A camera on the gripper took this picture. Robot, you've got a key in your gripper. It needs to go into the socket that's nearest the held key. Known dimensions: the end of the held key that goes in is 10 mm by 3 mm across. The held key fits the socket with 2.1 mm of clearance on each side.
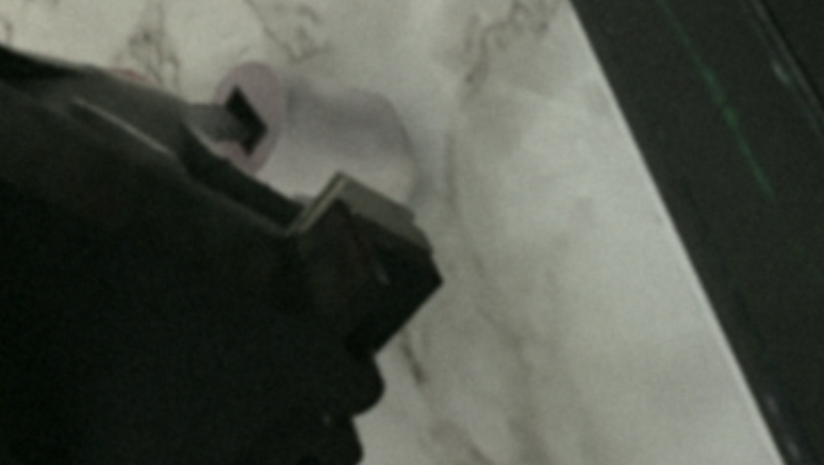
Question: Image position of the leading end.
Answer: (235, 122)
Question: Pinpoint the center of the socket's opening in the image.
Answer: (242, 120)
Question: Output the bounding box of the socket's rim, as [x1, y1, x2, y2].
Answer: [221, 88, 264, 152]
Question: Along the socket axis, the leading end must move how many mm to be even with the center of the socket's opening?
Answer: 2 mm
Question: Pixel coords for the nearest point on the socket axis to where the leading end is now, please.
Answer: (237, 118)
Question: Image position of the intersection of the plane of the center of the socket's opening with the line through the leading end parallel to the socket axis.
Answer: (241, 123)
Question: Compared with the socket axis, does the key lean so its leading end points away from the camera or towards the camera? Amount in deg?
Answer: 22° away
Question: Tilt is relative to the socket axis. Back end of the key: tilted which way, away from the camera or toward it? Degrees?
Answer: Toward the camera, 22°
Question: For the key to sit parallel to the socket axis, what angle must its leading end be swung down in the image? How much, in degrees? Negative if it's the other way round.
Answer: 7
